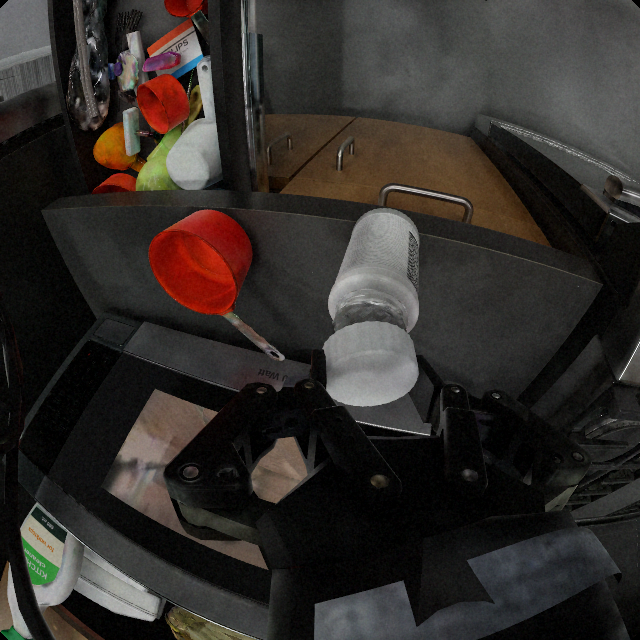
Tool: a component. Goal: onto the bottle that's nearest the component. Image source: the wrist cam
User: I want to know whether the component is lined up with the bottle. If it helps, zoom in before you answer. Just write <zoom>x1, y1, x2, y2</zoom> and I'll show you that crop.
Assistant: <zoom>270, 260, 430, 420</zoom>
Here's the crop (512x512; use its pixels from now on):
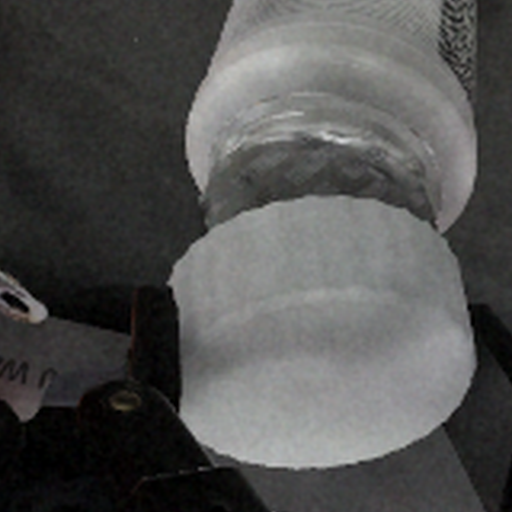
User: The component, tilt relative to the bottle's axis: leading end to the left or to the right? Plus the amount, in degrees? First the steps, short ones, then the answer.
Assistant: Leading end at x=312, y=301
10 mm back along its center line: x=318, y=347
If it were straight, that would be at x=303, y=347
The difference has a component of 14.7 px to the right
At about 6.03 px/mm, that's 14.7 / 6.03 = 2.4 mm
Its tail end leans asin(2.4 / 10) = 14° that way, so its leading end points to the left
Final answer: 14 deg left
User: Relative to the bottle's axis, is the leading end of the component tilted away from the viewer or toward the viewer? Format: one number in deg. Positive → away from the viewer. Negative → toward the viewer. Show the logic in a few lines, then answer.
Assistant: Leading end at x=312, y=301
10 mm back along its center line: x=318, y=347
If it were straight, that would be at x=303, y=347
The difference has a component of 1.3 px toward the viewer
At about 3.51 px/mm, that's 1.3 / 3.51 = 0.4 mm
Its tail end leans asin(0.4 / 10) = 2° that way, so its leading end points away from the viewer
Final answer: 2
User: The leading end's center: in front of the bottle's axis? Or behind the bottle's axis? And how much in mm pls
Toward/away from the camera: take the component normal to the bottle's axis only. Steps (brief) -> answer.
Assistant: Leading end at x=312, y=301, bottle at x=316, y=223
Gap along the axis ≈ 7.9 mm
Pushed straight on, it lands at x=319, y=266
Its miss has a component of 41.8 px away from the viewer
Scale that way ≈ 3.83 px/mm
Offset = 41.8 / 3.83 = 10.9 mm
Final answer: 10.9 mm behind
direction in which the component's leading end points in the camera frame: [0.01, -0.70, 0.72]
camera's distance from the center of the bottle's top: 16.7 cm
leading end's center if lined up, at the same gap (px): x=309, y=258
